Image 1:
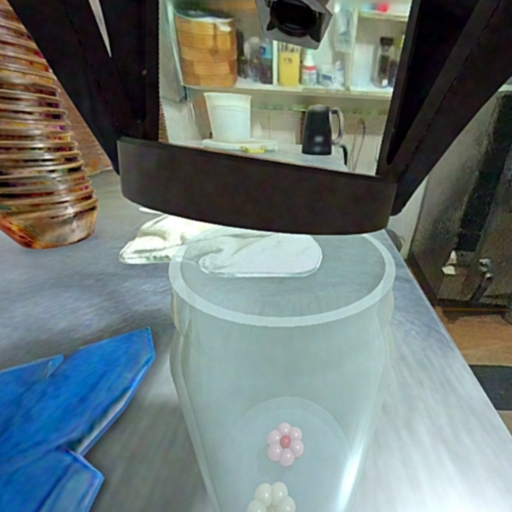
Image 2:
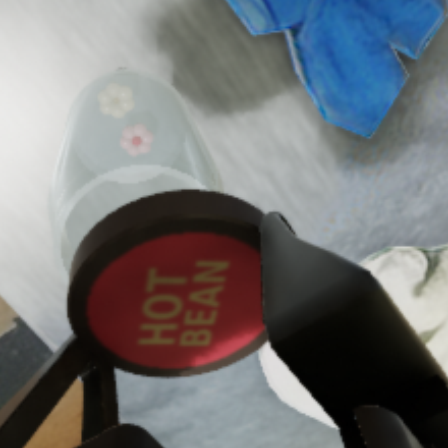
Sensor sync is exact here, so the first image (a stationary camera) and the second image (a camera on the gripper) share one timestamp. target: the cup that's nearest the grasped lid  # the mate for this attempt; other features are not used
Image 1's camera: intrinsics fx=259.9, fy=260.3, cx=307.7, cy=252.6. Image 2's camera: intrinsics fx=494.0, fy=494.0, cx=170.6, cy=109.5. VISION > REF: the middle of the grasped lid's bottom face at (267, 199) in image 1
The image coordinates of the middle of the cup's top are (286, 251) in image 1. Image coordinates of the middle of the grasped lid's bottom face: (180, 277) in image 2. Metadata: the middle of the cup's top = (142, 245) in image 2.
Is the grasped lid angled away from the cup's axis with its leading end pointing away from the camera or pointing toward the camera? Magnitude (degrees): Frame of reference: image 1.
8° toward

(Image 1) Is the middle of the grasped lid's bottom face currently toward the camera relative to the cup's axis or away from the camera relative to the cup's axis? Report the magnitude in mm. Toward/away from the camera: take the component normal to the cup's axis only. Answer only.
12 mm away

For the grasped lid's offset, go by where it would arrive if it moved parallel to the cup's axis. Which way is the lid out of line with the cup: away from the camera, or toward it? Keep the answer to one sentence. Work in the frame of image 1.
It is out of line away from the camera.

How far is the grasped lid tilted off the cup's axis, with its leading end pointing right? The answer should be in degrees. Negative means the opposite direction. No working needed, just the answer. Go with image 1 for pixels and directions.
-7

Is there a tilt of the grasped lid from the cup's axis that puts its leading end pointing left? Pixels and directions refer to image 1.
Yes
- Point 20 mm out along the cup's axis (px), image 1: (286, 179)
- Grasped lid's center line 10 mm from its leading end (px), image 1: (270, 165)
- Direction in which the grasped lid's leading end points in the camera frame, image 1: [-0.15, 0.93, 0.32]
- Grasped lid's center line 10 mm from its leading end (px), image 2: (184, 302)
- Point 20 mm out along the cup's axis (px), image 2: (146, 281)
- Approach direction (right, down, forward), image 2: [-0.12, -0.30, 0.95]
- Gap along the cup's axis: 11 mm
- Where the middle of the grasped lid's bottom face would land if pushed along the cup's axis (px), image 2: (175, 257)
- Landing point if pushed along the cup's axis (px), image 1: (268, 234)
